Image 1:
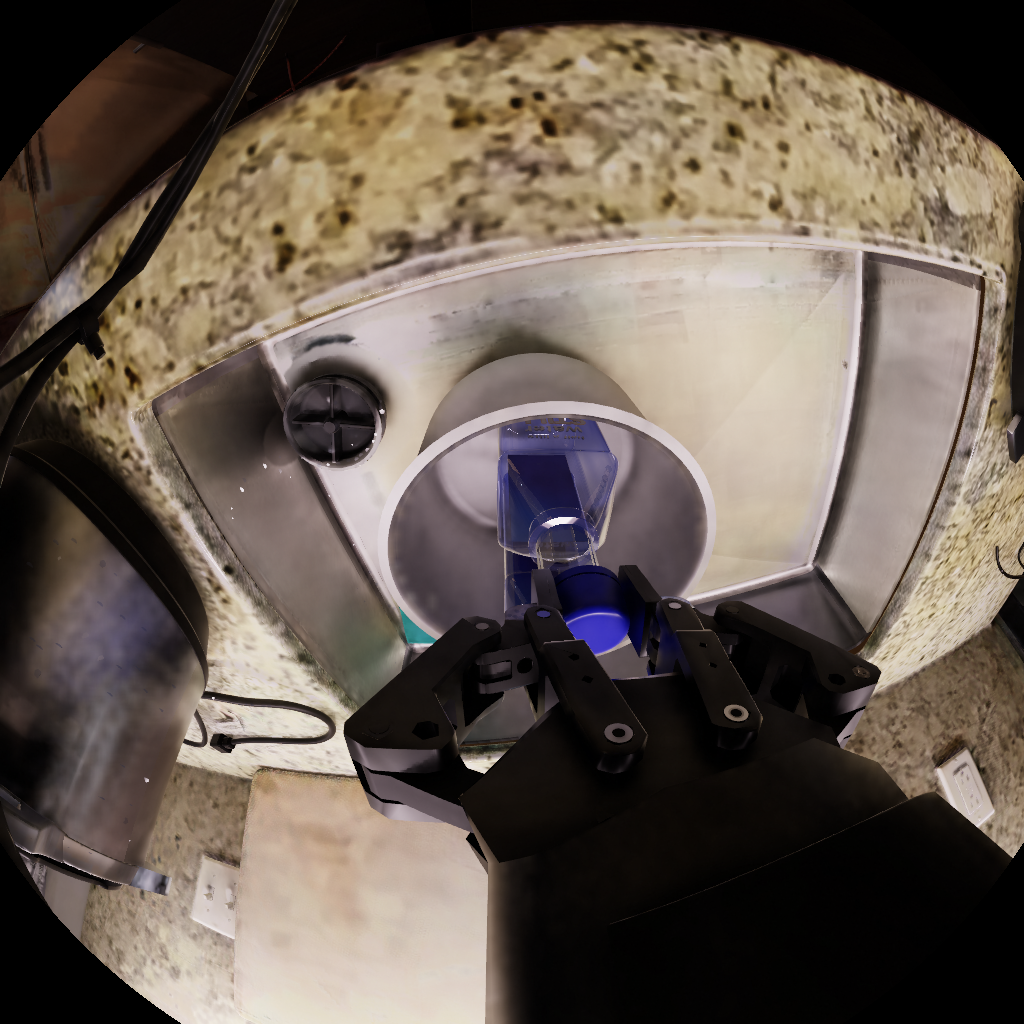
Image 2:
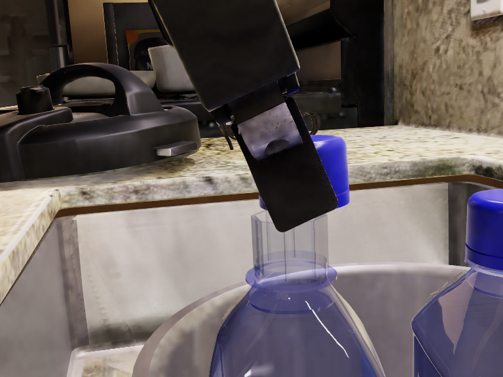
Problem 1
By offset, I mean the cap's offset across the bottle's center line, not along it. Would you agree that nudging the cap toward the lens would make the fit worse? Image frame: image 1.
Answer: No

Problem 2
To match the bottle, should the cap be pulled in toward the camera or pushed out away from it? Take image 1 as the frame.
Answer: Pulled in

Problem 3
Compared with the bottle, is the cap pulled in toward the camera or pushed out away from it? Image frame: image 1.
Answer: Pushed out

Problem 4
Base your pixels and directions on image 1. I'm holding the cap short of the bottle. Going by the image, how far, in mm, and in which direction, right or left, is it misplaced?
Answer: 4.1 mm, right
